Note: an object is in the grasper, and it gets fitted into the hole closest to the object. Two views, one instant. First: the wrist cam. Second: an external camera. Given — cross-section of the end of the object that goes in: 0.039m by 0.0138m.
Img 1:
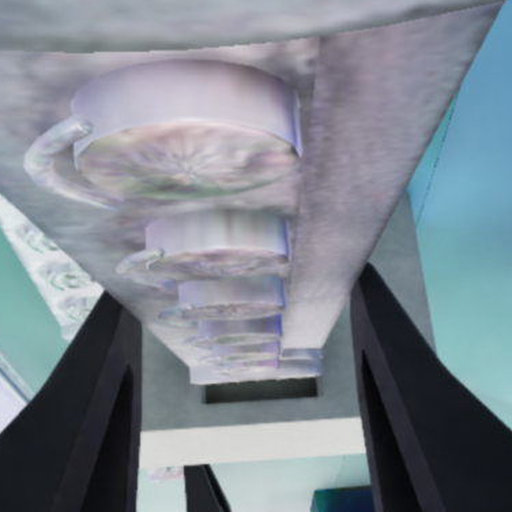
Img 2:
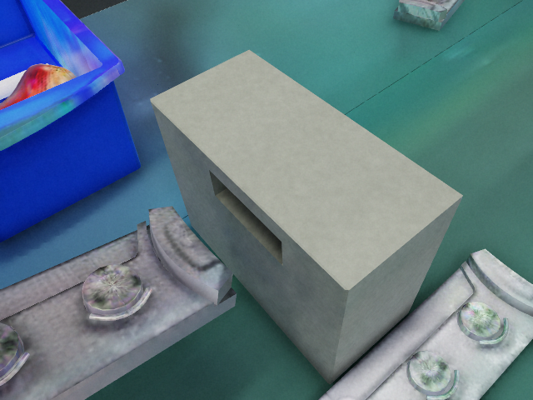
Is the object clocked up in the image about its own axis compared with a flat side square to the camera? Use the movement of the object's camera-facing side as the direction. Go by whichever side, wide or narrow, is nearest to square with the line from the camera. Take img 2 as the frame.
yes
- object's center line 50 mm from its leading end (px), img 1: (251, 336)
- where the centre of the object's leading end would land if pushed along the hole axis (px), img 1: (256, 378)
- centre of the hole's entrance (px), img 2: (244, 216)
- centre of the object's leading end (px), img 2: (200, 251)
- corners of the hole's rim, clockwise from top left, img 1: (200, 361), (320, 353), (324, 396), (201, 404)

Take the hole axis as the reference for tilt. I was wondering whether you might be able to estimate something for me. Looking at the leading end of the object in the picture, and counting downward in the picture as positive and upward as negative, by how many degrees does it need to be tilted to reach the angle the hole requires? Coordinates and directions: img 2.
-6.4°

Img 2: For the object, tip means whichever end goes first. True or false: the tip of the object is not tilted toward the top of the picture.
True
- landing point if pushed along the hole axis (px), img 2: (247, 219)

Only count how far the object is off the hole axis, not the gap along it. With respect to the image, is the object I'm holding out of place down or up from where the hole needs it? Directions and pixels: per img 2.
down

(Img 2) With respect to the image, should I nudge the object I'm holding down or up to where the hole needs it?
up
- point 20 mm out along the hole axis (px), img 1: (261, 357)
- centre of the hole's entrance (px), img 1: (261, 378)
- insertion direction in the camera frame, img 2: [0.78, -0.52, 0.36]

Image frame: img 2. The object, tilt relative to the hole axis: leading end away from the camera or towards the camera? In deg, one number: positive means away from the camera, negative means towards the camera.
12.6
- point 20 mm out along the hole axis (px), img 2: (195, 248)
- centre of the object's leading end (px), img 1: (255, 357)

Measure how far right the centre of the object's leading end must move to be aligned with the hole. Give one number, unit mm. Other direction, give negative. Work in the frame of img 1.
1.7

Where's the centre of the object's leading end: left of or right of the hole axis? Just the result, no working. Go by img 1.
left
